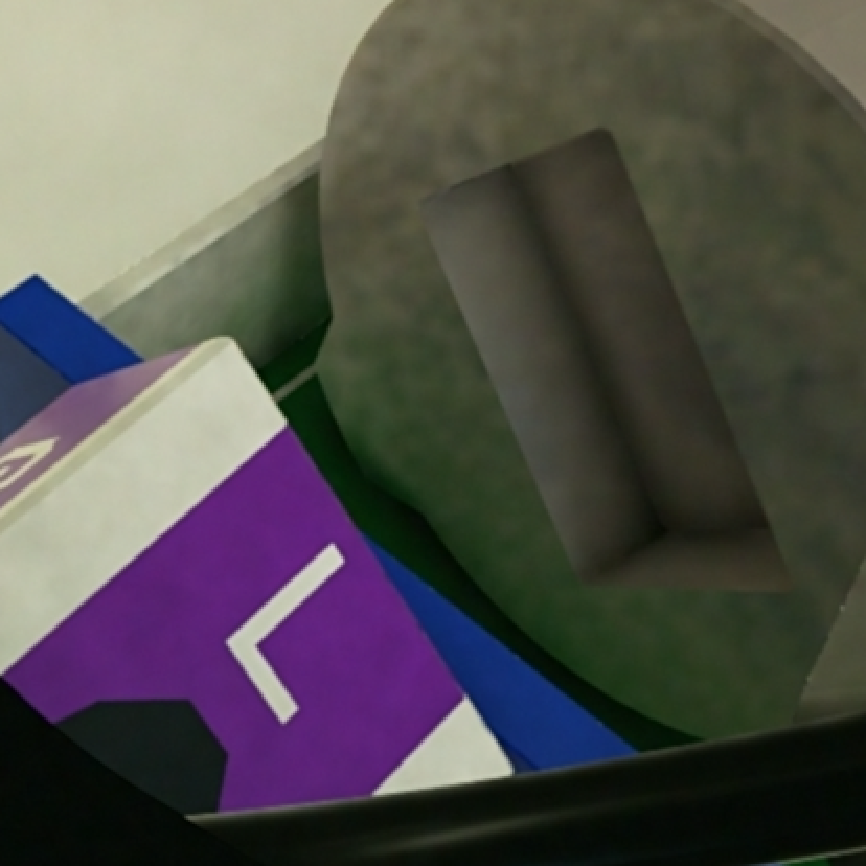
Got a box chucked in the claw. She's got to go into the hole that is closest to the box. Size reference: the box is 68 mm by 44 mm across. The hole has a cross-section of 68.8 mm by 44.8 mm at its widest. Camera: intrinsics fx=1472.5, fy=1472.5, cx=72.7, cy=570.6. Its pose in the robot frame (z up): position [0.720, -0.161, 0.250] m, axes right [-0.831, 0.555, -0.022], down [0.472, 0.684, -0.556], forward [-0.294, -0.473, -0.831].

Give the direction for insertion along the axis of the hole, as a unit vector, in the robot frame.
[-1.00, 0.00, 0.00]

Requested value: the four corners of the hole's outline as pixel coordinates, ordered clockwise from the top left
[413, 201], [607, 123], [797, 592], [580, 585]

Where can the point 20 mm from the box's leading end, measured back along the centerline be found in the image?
[183, 659]

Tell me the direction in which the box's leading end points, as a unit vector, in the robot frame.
[-0.98, -0.18, 0.04]

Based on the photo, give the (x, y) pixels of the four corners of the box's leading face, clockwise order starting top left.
[75, 382], [232, 329], [522, 772], [325, 743]

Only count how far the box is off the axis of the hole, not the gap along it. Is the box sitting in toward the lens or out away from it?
in

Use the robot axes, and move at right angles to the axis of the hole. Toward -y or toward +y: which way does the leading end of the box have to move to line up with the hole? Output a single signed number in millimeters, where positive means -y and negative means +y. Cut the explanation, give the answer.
0.2

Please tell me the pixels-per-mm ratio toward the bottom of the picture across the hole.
6.8

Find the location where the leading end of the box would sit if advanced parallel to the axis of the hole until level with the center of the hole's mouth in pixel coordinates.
[594, 381]

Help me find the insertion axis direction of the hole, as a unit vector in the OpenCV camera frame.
[0.83, -0.47, 0.29]

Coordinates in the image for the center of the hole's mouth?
[592, 383]

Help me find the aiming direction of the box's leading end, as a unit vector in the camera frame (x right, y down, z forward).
[0.71, -0.61, 0.34]

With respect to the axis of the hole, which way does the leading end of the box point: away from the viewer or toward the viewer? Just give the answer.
Away

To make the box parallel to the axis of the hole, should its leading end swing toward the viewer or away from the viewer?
Toward

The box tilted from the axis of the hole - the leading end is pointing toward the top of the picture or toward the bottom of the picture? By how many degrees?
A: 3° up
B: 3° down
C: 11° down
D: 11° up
D

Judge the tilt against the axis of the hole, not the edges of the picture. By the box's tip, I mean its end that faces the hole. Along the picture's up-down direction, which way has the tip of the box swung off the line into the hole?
Upward

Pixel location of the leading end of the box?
[285, 565]

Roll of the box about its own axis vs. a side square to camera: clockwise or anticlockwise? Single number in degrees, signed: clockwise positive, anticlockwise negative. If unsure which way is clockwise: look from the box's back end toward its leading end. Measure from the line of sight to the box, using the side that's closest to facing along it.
20
